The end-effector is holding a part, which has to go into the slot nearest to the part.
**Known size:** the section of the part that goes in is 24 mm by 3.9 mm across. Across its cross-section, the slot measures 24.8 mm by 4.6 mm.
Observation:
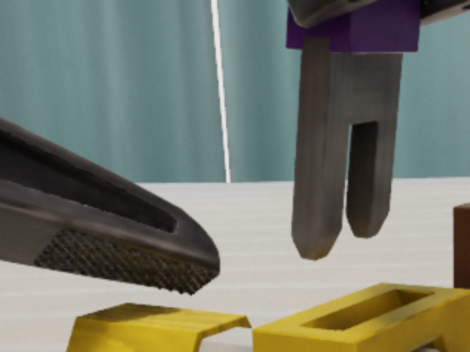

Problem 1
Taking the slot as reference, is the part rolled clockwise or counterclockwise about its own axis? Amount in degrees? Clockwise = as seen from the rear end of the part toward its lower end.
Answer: counterclockwise, 9 degrees

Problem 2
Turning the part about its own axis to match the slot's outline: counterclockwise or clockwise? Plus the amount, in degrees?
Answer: clockwise, 9 degrees

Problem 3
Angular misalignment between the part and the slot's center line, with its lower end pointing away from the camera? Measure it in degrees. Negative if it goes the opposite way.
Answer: +3

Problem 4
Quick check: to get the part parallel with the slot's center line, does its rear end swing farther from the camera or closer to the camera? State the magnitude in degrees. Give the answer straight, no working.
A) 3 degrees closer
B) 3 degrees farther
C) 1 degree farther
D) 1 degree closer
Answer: B

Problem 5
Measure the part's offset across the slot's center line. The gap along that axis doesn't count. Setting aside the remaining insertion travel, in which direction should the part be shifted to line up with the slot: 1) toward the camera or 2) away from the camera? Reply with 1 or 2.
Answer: 1

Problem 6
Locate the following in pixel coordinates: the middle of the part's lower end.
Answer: [341, 246]

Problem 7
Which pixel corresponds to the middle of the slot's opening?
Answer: [371, 308]

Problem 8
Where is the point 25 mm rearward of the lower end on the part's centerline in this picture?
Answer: [356, 47]

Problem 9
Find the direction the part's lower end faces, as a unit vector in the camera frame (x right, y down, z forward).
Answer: [-0.06, 0.95, 0.31]

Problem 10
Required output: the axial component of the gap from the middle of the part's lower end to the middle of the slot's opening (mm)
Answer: 8 mm

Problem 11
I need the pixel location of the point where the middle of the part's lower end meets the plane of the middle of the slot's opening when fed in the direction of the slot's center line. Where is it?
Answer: [343, 305]
